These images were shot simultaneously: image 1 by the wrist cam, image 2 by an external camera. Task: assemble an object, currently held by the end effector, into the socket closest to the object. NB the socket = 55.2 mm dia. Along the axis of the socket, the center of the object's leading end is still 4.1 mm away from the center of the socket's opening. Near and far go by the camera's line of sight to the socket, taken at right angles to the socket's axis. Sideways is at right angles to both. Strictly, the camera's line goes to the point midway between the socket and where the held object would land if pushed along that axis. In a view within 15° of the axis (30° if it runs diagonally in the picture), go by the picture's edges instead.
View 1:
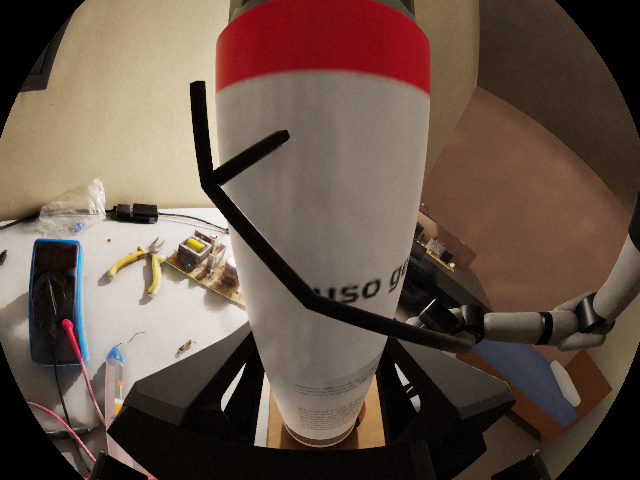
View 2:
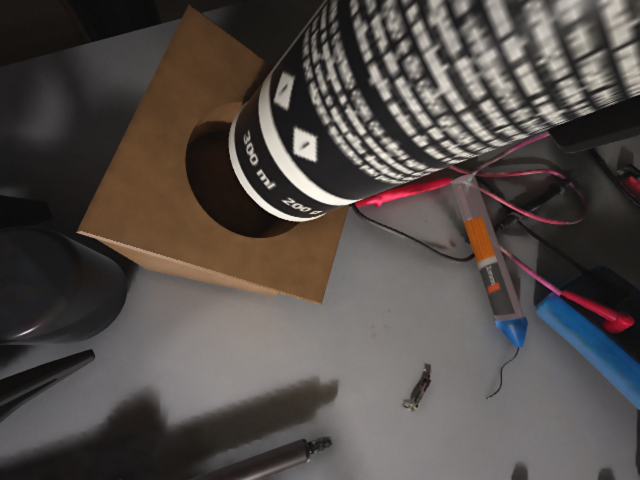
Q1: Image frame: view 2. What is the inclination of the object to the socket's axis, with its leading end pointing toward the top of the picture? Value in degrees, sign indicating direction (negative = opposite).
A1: -3
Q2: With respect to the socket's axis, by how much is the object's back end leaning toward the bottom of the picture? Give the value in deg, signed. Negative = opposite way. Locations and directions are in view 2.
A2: -3
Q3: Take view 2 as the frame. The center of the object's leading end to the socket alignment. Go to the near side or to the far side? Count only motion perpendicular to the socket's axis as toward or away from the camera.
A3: Near side
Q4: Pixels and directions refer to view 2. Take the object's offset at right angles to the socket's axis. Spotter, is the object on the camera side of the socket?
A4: No
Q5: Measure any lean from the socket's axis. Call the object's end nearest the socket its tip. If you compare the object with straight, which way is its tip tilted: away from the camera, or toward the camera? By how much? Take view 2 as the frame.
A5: Toward the camera, 8 degrees
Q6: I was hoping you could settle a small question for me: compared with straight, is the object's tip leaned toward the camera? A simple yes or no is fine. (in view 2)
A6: Yes
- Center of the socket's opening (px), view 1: [330, 406]
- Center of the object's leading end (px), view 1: [319, 415]
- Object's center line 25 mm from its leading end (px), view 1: [319, 403]
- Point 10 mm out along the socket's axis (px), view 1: [331, 400]
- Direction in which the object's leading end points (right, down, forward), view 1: [-0.01, 0.89, 0.46]
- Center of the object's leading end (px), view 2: [290, 159]
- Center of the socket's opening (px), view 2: [259, 170]
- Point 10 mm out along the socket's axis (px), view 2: [268, 164]
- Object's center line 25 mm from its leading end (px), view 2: [327, 132]
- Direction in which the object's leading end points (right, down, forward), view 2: [-0.60, 0.16, 0.78]
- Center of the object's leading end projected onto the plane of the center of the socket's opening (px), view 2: [286, 162]
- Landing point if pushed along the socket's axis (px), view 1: [319, 417]
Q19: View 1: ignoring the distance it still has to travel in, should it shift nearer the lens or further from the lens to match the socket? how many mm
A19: further from the lens, 11.0 mm
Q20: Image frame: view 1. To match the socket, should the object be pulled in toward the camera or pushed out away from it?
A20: Pushed out
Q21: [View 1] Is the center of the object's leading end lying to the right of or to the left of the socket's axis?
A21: Left
